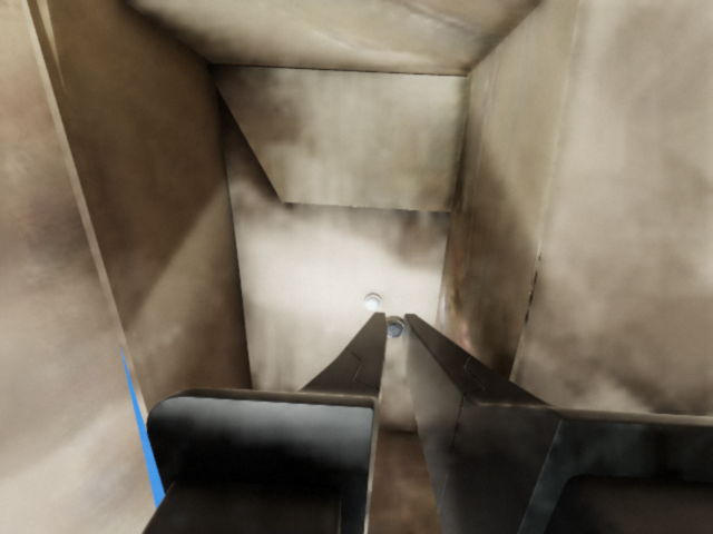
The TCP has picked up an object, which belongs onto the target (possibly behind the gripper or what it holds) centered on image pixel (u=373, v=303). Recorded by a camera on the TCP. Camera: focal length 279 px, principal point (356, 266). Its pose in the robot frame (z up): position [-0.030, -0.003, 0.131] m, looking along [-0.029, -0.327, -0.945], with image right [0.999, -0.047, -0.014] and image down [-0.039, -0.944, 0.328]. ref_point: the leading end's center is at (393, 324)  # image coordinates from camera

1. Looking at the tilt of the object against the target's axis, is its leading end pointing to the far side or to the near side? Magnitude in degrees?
Can't tell exactly from this view: probably between 23° to the near side and 9° to the far side. A closer look or another angle would help.
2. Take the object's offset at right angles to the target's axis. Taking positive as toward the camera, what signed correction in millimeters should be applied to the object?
-4.1 mm
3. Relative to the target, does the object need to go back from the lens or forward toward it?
Back from the lens, 4.1 mm.
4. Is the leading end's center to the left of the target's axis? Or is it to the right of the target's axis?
Right
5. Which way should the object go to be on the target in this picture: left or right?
left
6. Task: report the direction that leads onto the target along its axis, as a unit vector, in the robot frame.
[0.00, 0.00, -1.00]
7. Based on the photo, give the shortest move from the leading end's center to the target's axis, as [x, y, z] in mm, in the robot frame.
[-6.8, -5.0, 0.0]
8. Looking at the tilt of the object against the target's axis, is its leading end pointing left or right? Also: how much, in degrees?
Hard to tell from this view: somewhere between 13° left and 20° right. I'd look again from closer, or from another side.
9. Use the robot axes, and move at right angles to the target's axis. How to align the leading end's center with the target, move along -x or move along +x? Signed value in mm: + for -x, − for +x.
6.8
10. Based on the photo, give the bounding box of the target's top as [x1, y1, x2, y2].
[364, 295, 381, 311]
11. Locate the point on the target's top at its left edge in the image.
(364, 304)
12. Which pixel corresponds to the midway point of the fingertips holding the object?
(390, 325)
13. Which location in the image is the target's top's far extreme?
(374, 311)
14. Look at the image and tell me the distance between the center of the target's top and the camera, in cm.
13.9 cm
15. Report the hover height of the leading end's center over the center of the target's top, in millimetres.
28.4
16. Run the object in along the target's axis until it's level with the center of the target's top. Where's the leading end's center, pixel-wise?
(386, 293)
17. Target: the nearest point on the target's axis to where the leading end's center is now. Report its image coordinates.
(376, 335)
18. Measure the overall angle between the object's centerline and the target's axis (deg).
6
